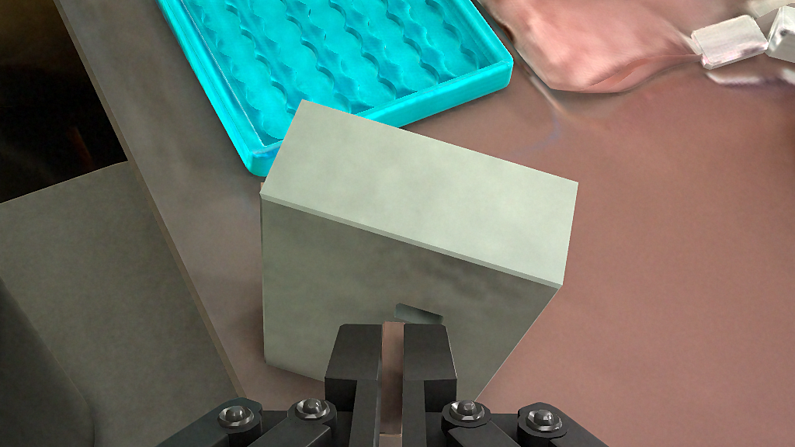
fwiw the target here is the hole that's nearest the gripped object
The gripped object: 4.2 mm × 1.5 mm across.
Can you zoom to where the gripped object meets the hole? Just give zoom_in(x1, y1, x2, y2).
zoom_in(260, 257, 450, 447)
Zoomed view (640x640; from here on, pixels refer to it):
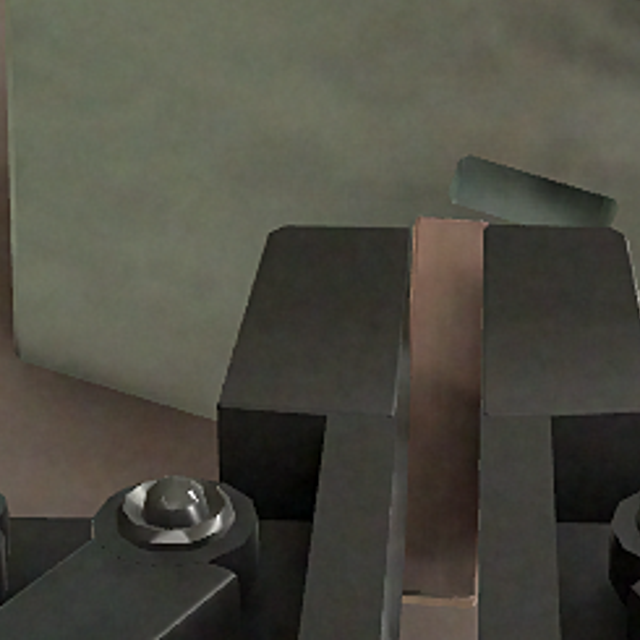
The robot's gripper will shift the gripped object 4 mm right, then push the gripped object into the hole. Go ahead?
No. Swing the gripped object's rear end 12 deg left and 3 deg farther from the camera, pivoting on its leading end. Twist it 2 deg clockwise, as seen from its rear end. Then make that move, and slide it straight in.
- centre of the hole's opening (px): (532, 201)
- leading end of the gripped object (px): (451, 223)
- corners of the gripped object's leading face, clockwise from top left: (416, 214), (490, 220), (487, 233), (413, 226)
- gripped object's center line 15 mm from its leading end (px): (440, 478)
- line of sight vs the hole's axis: 64 deg
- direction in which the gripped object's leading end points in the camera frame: [0.04, -0.81, 0.58]
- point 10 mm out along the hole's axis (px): (488, 362)
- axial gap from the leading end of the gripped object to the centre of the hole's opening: 3 mm
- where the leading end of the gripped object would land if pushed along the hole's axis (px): (463, 184)
